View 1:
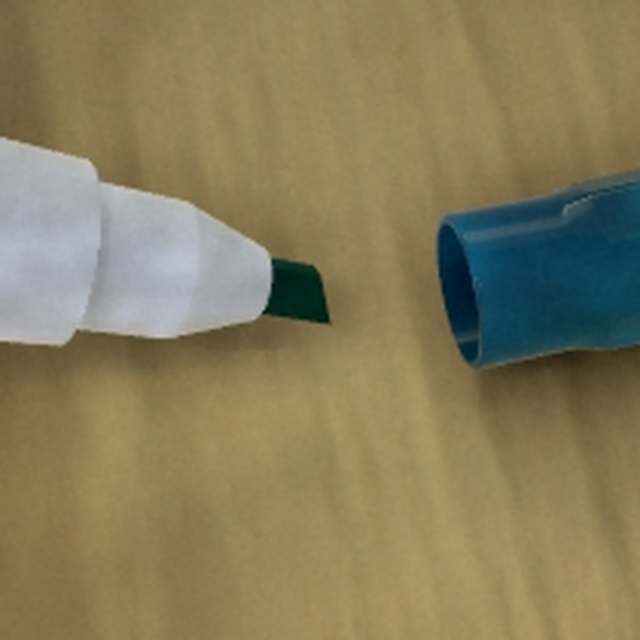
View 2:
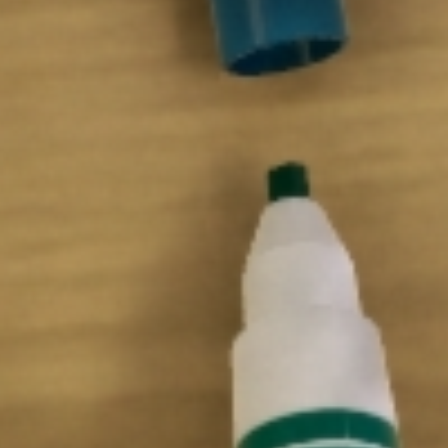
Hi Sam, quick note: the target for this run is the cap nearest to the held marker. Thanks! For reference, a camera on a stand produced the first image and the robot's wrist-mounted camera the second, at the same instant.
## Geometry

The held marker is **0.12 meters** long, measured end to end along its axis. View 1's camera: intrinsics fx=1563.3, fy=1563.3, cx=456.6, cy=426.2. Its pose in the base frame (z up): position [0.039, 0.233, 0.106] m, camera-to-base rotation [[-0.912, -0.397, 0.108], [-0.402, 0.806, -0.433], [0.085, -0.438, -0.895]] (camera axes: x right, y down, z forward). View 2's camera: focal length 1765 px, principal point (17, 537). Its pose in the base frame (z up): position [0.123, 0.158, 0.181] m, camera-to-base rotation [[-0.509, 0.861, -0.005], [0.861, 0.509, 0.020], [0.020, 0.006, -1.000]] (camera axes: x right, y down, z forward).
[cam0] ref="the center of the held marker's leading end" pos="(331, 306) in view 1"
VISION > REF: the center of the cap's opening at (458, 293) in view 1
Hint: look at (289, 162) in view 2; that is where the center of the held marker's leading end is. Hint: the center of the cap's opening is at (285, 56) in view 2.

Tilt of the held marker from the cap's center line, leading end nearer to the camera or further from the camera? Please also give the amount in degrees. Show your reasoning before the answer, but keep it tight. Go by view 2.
If it were straight, the held marker would be seen about 80° from end-on
It's seen about 54° from end-on
Its back end leans 80 - 54 = 26° nearer to the camera, so its leading end points further from the camera
Answer: 26 degrees further
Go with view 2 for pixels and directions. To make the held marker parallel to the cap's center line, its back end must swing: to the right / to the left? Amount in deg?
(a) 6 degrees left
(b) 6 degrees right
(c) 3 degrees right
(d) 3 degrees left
c
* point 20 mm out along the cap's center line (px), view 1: (246, 336)
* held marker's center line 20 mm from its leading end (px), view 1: (120, 271)
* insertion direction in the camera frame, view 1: [0.95, -0.21, 0.21]
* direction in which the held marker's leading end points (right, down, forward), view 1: [0.86, 0.11, 0.50]
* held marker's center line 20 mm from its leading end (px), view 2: (305, 313)
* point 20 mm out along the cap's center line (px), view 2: (315, 231)
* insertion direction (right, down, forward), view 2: [-0.17, -0.99, 0.00]
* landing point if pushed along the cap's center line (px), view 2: (271, 60)
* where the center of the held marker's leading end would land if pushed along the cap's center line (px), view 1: (453, 281)
